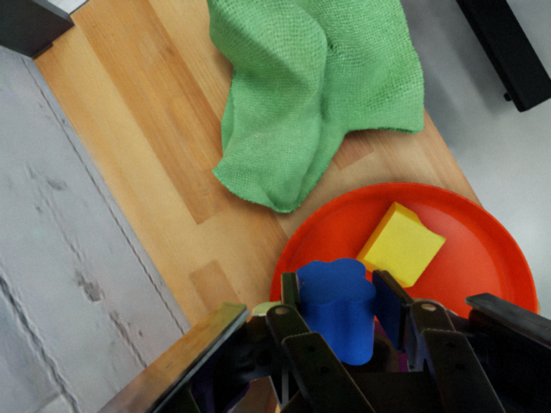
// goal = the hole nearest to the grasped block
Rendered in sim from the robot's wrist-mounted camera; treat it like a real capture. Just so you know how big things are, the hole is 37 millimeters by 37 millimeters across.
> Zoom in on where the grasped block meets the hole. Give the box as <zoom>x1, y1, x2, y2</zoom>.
<zoom>230, 183, 460, 413</zoom>
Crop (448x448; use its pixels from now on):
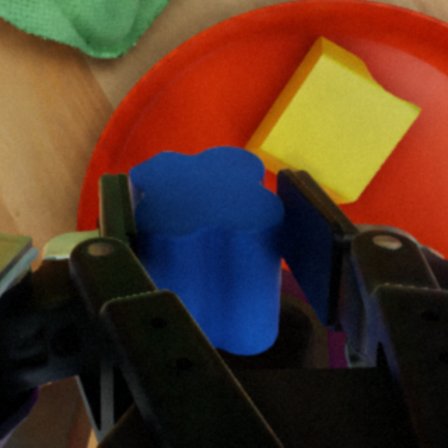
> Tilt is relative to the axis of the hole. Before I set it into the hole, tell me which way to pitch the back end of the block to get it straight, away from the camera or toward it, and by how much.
Away from the camera by 11°
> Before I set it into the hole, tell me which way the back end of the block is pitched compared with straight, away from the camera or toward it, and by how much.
Toward the camera by 11°
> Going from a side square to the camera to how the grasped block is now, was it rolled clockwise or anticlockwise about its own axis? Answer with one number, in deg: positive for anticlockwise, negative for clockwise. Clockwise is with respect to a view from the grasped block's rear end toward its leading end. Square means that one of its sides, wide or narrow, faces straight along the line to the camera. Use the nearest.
10
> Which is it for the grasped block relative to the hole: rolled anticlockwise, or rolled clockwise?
anticlockwise
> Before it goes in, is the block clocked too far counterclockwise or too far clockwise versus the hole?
counterclockwise
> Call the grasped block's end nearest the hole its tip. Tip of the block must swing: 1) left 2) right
1
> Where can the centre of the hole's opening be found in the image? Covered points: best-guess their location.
(245,328)
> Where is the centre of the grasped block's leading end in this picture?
(203,304)
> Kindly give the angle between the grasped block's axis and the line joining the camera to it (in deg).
44
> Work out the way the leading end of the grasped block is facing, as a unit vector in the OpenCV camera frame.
[0.08, 0.91, 0.41]
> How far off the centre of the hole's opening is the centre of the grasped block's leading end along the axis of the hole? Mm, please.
5.8 mm
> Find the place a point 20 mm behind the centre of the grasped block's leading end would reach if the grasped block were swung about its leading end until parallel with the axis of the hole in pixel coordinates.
(217,242)
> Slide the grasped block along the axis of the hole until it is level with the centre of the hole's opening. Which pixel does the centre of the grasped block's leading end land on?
(199,321)
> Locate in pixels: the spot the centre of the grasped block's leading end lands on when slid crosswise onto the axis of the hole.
(250,311)
